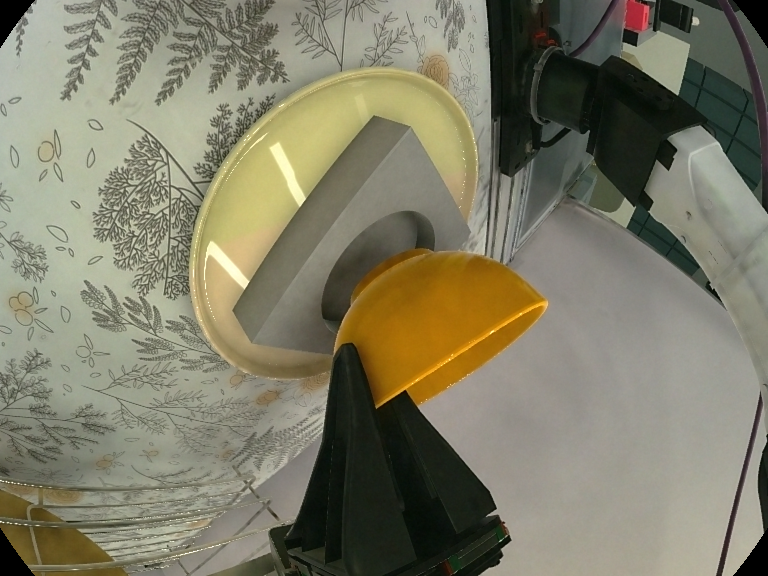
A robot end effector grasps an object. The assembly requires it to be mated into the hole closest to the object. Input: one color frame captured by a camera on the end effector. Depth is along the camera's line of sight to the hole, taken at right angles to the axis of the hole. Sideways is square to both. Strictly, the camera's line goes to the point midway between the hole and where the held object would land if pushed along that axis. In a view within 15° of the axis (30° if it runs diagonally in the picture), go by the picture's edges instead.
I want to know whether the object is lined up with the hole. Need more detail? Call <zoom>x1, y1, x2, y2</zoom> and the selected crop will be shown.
<zoom>200, 100, 540, 440</zoom>
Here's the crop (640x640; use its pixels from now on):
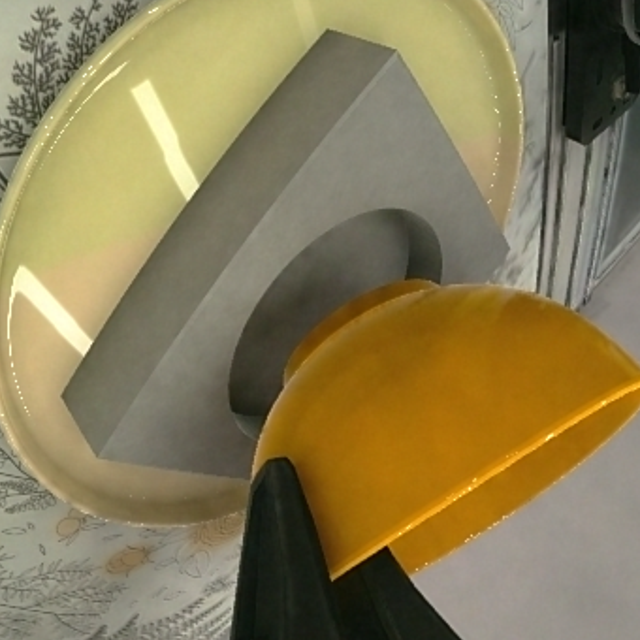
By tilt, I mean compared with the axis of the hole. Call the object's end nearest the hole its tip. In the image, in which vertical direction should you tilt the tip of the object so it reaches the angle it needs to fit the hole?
Down
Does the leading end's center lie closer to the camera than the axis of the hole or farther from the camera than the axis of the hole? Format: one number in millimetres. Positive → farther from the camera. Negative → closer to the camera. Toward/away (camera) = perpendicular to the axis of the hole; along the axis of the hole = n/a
-4.7
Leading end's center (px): [367, 344]
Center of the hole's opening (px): [347, 336]
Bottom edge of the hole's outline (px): [260, 442]
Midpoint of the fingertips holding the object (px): [275, 484]
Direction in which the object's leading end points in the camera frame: [-0.48, -0.76, 0.44]
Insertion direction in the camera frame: [-0.65, -0.55, 0.52]
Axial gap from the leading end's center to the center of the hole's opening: 10.0 mm
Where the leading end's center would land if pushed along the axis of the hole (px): [344, 326]
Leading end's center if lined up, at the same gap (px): [369, 354]
